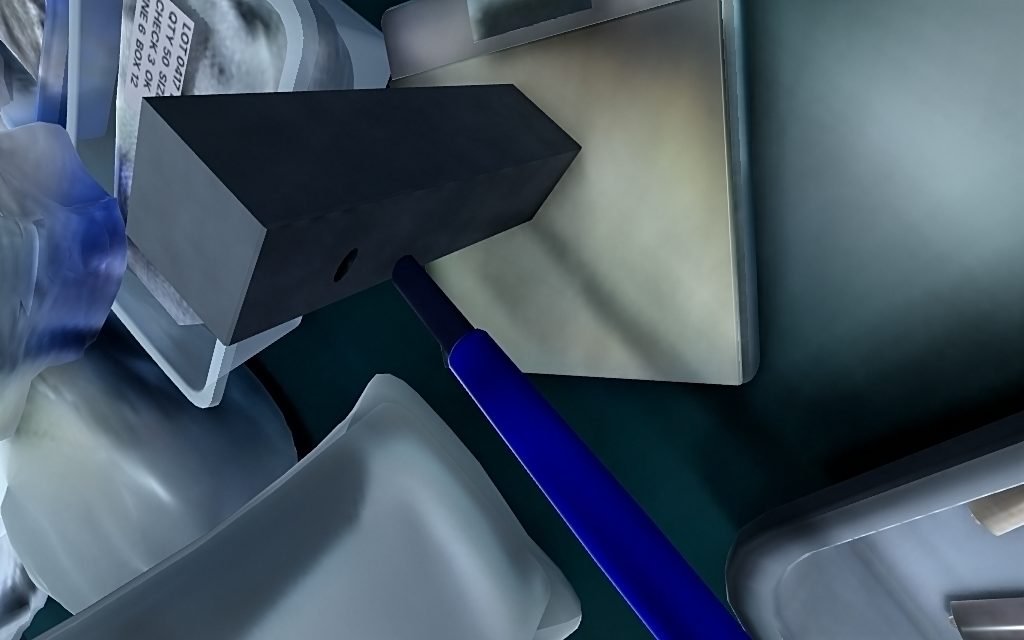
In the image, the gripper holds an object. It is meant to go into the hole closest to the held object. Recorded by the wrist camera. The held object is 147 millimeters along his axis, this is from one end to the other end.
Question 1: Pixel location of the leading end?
(395, 261)
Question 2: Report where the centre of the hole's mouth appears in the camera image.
(345, 265)
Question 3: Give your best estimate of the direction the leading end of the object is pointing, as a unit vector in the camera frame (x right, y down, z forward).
[-0.63, -0.73, 0.26]
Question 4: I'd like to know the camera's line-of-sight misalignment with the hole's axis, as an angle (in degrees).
66
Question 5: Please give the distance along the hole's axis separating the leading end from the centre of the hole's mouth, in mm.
6.8
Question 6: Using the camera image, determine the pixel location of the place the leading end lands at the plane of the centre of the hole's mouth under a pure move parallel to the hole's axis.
(370, 235)
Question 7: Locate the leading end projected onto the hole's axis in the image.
(370, 291)
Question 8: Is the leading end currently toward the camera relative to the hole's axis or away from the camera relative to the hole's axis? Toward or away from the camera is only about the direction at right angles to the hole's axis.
toward
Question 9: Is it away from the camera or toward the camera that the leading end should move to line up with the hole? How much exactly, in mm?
2.3 mm away
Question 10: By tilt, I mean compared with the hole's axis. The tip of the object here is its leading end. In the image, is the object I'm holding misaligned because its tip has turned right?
Yes
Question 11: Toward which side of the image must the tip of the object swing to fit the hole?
Left
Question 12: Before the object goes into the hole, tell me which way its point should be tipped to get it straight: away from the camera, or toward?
Toward
